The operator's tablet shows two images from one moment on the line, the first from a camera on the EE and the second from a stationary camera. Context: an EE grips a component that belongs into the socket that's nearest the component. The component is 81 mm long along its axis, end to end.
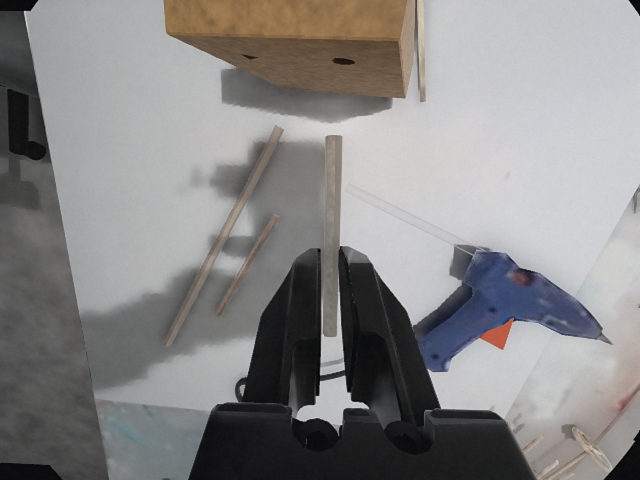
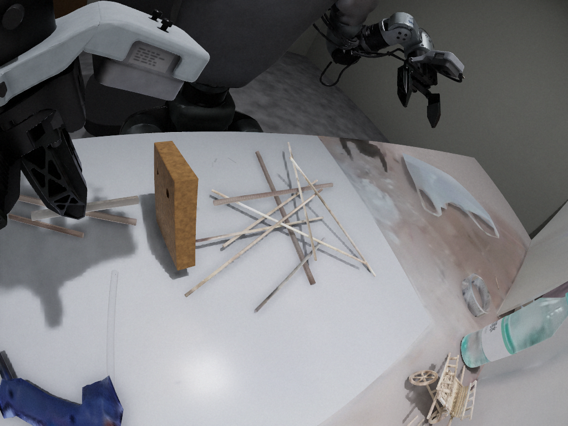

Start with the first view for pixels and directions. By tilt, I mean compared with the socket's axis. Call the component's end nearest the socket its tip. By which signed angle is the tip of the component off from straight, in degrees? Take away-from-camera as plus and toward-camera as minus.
+11.0°
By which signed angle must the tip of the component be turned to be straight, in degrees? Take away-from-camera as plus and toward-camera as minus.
-11.0°
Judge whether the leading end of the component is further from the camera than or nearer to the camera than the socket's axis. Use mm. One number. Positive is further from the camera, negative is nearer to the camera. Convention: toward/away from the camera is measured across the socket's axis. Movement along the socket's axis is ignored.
2
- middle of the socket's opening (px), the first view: (343, 61)
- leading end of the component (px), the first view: (334, 136)
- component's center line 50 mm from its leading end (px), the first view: (331, 264)
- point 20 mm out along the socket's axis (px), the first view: (335, 125)
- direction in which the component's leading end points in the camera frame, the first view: [0.01, -0.98, -0.18]
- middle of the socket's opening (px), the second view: (167, 193)
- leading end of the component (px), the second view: (137, 200)
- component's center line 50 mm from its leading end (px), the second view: (72, 209)
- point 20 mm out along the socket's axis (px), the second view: (142, 197)
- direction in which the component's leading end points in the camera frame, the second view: [0.65, -0.14, 0.75]
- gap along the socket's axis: 24 mm
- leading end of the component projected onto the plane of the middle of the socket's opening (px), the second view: (167, 195)
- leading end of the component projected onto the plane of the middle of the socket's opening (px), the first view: (343, 62)
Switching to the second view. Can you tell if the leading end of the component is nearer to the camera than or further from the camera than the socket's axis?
further
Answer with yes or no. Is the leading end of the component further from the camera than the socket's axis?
yes
